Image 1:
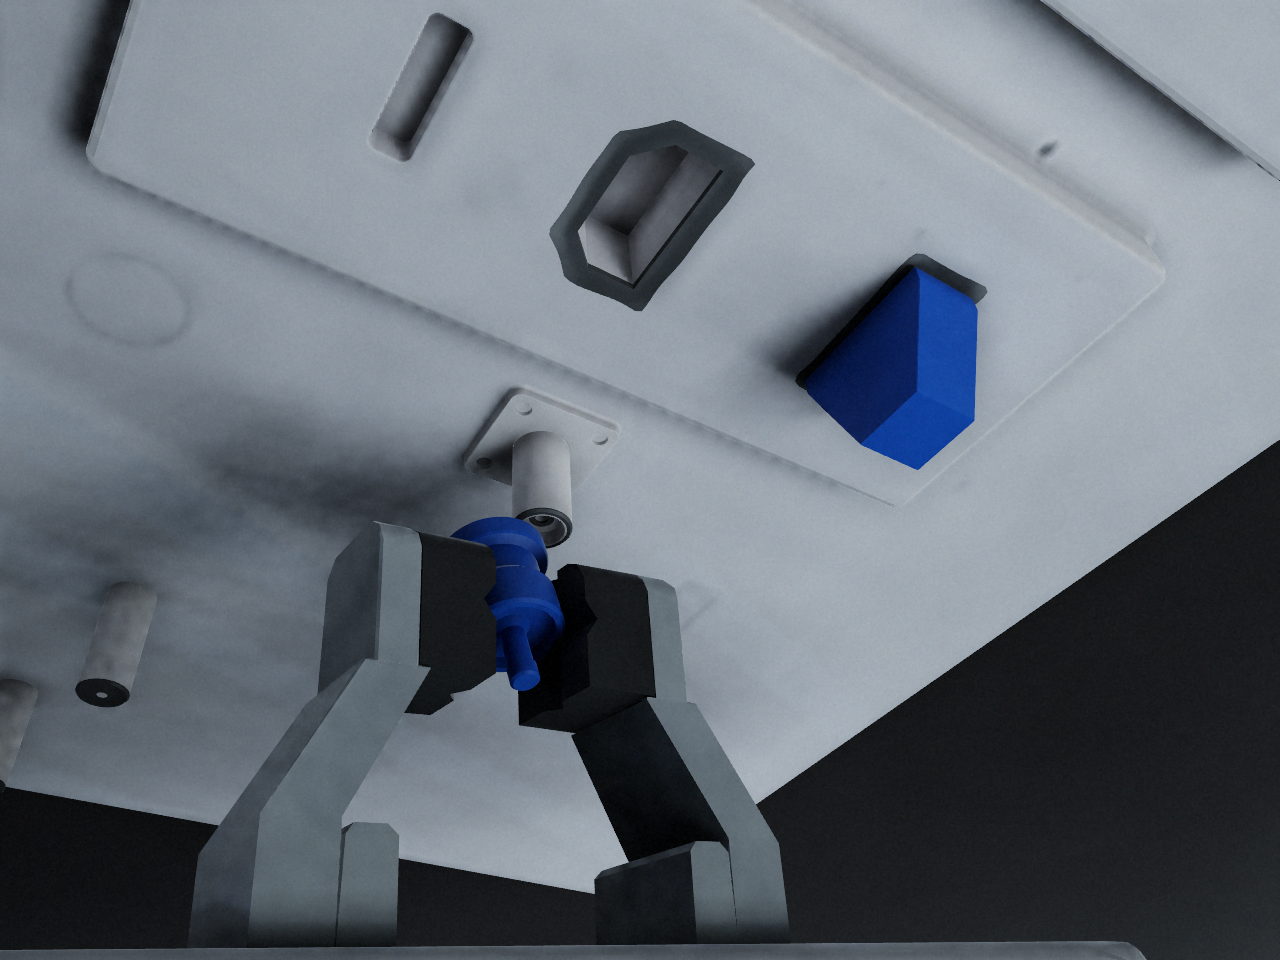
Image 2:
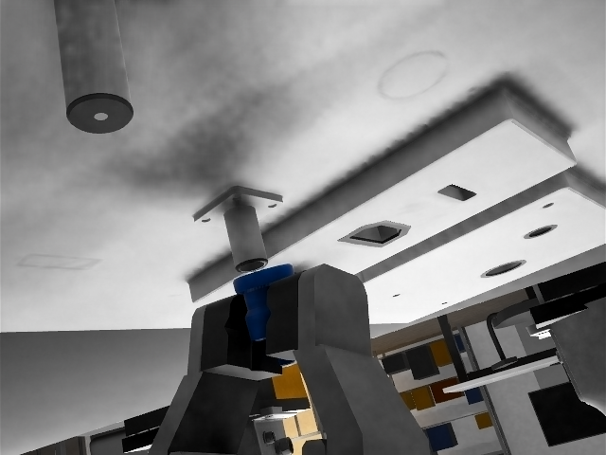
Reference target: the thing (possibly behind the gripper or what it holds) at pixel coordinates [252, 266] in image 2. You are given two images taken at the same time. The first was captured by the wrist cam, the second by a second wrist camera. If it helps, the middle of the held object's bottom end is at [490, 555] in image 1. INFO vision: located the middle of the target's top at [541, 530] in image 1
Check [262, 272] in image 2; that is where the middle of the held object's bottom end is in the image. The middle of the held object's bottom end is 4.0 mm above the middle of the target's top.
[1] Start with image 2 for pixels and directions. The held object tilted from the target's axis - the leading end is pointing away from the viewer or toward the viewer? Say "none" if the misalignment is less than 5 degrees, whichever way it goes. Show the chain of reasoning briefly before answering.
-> If it were straight, the held object would be seen about 72° from end-on
It's seen about 86° from end-on
Its rear end leans 86 - 72 = 14° away from the viewer, so its leading end points toward the viewer
So: Toward

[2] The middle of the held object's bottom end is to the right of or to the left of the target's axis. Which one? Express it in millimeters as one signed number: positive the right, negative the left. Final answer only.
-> 2.0

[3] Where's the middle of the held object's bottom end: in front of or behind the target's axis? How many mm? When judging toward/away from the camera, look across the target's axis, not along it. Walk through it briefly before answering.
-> Image 2: leading end at [262, 272], target at [252, 266]
Image 1: leading end at [490, 555], target at [541, 530]
Let g be the gap along the axis, d the offset away from image 2's camera, and s the offset to the right in image 2
s ≈ 2.0 mm
In image 2 it looks 1.7 mm out along the axis: 0.95 g + 0.32 d = 1.7
In image 1 it looks -6.9 mm across the axis (right is positive): 0.95 d - 0.3 s = -6.9
Solving: g = 4.0 mm, d = -6.6 mm
So: In front, 6.6 mm
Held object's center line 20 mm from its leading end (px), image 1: [521, 668]
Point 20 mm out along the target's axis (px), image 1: [543, 654]
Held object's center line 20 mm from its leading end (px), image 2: [285, 355]
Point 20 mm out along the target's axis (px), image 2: [270, 344]
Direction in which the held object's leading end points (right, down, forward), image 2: [-0.28, -0.95, 0.13]
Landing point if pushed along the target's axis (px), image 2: [258, 256]
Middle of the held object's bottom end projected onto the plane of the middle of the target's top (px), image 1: [491, 531]
